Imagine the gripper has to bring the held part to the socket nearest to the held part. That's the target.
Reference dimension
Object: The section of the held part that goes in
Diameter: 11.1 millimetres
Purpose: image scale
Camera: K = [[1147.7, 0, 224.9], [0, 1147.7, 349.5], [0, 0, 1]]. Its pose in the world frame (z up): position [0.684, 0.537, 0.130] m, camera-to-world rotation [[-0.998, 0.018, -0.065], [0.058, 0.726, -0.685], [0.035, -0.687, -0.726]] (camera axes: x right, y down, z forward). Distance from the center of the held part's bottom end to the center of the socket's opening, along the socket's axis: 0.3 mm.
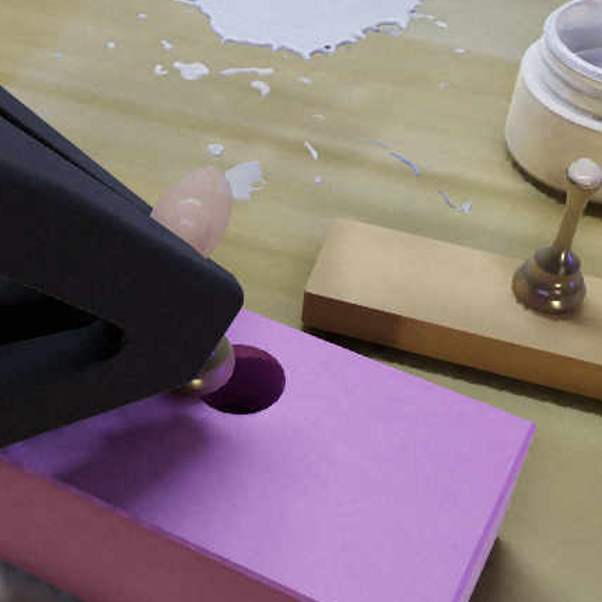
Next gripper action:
Move the held part 6.2 mm right and 1.7 mm toward the camera. Then slide it straight in.
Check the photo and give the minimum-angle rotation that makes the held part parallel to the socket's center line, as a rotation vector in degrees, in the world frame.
[0, -1, 0]
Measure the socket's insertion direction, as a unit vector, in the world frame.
[0.00, 0.00, -1.00]
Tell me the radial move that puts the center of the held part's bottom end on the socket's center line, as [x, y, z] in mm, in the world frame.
[-6.0, 2.2, 0.0]
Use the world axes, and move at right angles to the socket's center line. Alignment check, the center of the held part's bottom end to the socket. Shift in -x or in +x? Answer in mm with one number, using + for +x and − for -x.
-6.0
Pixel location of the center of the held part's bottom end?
[189, 365]
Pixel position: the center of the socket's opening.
[238, 378]
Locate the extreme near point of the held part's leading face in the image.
[187, 399]
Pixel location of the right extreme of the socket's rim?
[286, 380]
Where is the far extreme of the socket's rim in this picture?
[239, 344]
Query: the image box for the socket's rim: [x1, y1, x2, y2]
[191, 344, 285, 414]
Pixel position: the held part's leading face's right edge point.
[234, 366]
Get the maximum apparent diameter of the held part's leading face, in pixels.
88 px
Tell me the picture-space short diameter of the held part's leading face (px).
65 px
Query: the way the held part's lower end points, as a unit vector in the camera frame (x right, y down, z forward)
[-0.02, 0.68, 0.73]
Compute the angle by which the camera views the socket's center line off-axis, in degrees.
42 degrees
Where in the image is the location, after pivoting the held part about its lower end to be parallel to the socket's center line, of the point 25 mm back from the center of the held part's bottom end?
[192, 211]
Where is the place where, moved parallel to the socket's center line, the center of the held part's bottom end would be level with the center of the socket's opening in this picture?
[189, 366]
